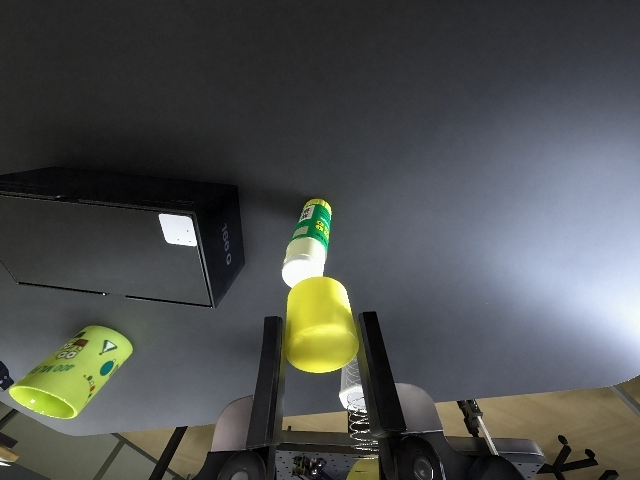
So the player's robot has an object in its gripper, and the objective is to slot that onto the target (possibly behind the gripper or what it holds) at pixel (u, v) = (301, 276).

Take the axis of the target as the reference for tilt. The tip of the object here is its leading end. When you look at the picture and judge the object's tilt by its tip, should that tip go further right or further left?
The tip should go further right.
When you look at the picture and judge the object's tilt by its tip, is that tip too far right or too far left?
The tip is too far left.
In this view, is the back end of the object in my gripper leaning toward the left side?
No
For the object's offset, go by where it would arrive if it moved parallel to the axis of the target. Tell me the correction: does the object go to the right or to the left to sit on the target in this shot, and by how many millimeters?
To the left, 11.8 millimeters
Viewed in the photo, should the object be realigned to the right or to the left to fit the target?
Left
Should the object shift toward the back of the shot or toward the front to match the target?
Toward the back
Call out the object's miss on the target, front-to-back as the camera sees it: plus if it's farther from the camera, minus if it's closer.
-6.3 mm
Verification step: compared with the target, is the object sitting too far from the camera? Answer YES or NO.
NO
